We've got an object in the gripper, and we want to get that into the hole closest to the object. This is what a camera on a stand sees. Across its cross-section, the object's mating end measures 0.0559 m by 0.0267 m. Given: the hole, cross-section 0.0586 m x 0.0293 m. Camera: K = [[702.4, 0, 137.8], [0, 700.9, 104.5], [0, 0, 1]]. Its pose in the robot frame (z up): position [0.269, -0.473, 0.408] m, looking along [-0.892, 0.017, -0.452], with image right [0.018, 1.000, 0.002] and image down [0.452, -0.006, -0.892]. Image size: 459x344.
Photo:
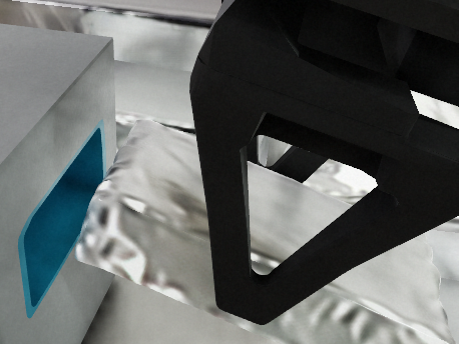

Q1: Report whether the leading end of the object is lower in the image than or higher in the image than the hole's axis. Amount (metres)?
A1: Higher, 0.0116 m
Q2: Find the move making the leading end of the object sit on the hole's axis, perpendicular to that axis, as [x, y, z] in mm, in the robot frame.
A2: [11.2, -3.9, -5.7]
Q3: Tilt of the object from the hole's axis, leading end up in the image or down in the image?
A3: Up
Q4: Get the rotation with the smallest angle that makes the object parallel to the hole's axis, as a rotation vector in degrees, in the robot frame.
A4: [17, -6, -3]
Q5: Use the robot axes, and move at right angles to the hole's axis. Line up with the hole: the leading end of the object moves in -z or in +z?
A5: -z
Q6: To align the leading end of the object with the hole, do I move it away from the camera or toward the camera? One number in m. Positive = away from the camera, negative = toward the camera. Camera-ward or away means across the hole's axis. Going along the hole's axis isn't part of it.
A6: -0.0062
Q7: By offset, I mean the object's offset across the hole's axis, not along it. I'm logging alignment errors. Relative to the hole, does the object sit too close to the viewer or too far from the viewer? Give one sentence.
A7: It sits too far from the viewer.
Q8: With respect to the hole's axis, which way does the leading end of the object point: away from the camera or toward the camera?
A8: Toward
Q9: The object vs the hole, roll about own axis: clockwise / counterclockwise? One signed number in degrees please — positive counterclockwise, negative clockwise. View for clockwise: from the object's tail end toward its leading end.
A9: -8
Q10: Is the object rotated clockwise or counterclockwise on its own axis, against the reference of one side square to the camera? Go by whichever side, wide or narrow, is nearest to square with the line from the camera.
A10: Counterclockwise
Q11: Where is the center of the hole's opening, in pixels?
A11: [69, 210]
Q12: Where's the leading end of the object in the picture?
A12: [104, 178]
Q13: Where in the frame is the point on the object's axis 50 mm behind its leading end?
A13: [253, 241]
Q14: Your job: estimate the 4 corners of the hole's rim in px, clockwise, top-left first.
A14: [101, 122], [104, 194], [31, 312], [22, 230]
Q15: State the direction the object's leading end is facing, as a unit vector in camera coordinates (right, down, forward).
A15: [-0.92, -0.39, 0.07]
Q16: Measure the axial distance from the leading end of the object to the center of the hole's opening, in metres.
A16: 0.0073 m
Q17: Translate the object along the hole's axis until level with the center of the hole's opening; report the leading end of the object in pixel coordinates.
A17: [83, 174]
